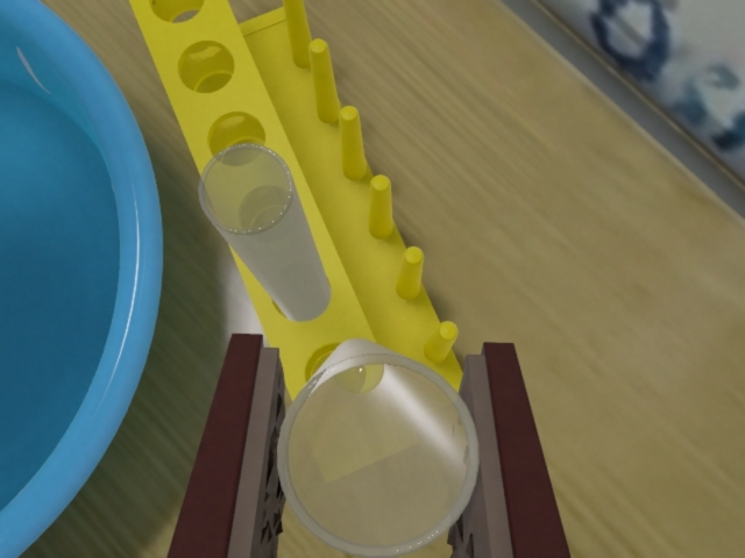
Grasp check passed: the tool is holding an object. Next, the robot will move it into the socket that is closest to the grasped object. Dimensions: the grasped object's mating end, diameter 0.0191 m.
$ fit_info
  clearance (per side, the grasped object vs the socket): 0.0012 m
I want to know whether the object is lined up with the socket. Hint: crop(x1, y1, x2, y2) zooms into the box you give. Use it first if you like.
crop(290, 300, 470, 480)
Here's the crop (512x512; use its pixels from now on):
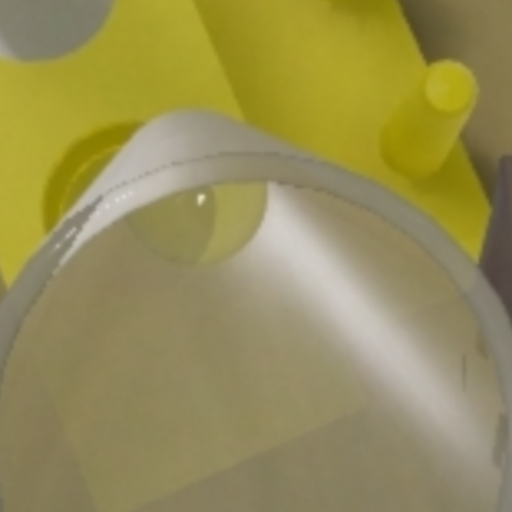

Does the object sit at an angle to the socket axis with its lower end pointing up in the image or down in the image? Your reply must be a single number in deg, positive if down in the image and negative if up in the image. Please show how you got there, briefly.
Lower end at (193, 187)
50 mm back along its center line: (198, 209)
If it were straight, that would be at (179, 143)
The difference has a component of 65.5 px down in the image
At about 9.93 px/mm, that's 65.5 / 9.93 = 6.6 mm
Its back end leans asin(6.6 / 50) = 8° that way, so its lower end points up in the image
=> -8

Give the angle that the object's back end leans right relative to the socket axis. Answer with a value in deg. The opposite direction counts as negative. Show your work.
Lower end at (193, 187)
50 mm back along its center line: (198, 209)
If it were straight, that would be at (179, 143)
The difference has a component of 19.1 px right
At about 9.92 px/mm, that's 19.1 / 9.92 = 1.9 mm
Its back end leans asin(1.9 / 50) = 2° that way, so its lower end points left
=> 2

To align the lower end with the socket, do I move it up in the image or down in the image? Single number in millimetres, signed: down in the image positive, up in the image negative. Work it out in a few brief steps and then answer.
Lower end at (193, 187), socket at (128, 208)
Gap along the axis ≈ 2.6 mm
Pushed straight in, it lands at (193, 189)
Its miss has a component of 18.7 px up in the image
Scale that way ≈ 8.1 px/mm
Offset = 18.7 / 8.1 = 2.3 mm
=> 2.3

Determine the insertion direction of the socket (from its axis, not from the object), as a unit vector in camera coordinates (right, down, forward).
[0.01, 0.20, 0.98]

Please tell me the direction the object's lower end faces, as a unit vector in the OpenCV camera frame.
[-0.03, 0.07, 1.00]

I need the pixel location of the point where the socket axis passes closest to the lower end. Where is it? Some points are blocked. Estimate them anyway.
(127, 206)
